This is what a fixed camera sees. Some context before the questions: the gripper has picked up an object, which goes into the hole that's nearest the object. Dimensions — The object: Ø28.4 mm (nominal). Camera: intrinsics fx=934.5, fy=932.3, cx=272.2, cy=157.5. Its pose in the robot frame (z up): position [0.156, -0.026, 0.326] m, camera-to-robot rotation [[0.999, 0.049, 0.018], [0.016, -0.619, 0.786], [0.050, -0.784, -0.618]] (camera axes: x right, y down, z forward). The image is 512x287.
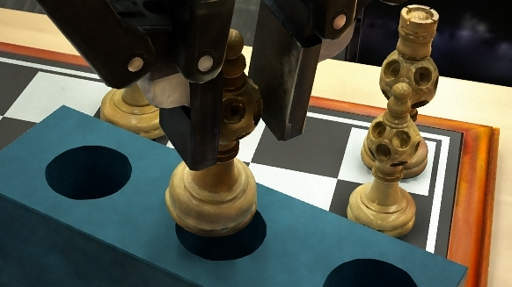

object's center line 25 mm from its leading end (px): (217, 147)
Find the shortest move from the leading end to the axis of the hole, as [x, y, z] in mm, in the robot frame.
[3.2, 2.1, 0.0]
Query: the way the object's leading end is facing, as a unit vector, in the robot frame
[-0.07, 0.15, -0.99]
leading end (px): (211, 203)
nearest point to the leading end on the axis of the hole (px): (222, 199)
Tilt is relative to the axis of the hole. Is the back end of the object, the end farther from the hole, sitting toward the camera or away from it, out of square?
Toward the camera
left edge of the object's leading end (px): (164, 200)
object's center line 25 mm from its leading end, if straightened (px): (212, 139)
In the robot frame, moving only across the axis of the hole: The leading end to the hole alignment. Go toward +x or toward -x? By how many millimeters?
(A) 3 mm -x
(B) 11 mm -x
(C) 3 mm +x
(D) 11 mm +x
C
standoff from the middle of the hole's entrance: 13 mm
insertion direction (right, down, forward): [-0.05, 0.78, 0.62]
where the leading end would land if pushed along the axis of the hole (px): (210, 232)
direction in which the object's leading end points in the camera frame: [-0.12, 0.68, 0.72]
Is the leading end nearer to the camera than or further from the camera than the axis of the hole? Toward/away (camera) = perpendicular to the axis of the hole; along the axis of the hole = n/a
nearer
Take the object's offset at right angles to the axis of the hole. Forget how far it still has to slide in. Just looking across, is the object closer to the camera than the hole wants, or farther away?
closer
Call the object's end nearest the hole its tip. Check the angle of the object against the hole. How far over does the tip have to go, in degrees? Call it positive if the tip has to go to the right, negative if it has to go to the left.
+3.6°
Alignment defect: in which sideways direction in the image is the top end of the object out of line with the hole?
Right
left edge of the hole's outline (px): (174, 228)
